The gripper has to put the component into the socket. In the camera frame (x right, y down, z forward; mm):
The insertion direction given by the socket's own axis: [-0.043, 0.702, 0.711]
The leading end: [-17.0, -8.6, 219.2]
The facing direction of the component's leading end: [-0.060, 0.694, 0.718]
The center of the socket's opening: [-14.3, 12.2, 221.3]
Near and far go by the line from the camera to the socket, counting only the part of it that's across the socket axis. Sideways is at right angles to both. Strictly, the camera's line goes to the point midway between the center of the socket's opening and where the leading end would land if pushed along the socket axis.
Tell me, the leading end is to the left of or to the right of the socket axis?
left
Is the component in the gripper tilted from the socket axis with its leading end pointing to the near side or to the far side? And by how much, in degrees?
far side, 1 degree
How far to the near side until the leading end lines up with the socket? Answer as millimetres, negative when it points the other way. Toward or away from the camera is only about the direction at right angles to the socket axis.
13.5
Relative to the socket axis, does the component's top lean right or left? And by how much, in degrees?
right, 1 degree
